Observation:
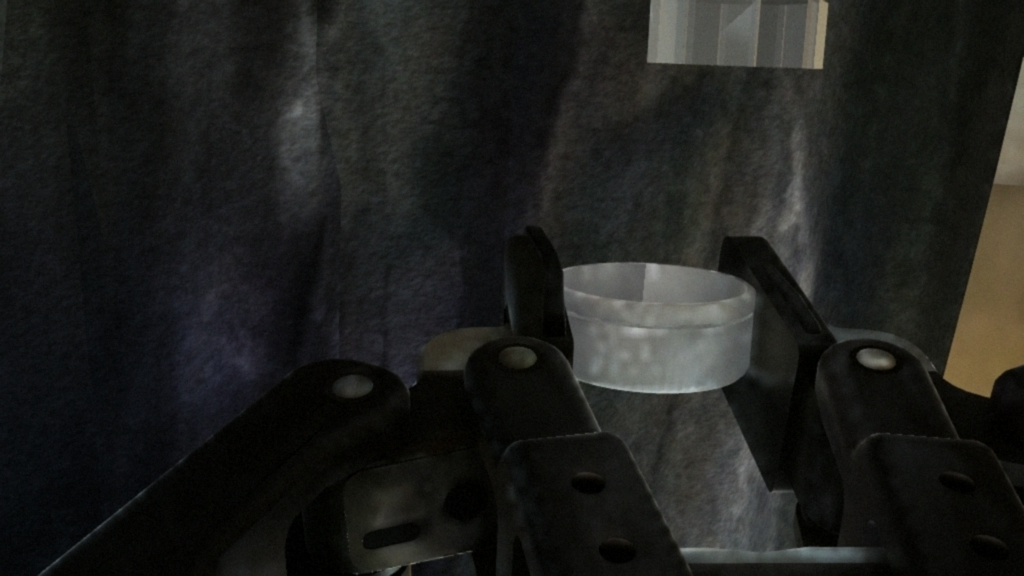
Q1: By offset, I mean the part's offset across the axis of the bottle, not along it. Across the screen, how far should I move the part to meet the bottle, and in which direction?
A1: 9.4 mm to the right
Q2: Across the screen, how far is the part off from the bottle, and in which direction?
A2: 9.4 mm to the left
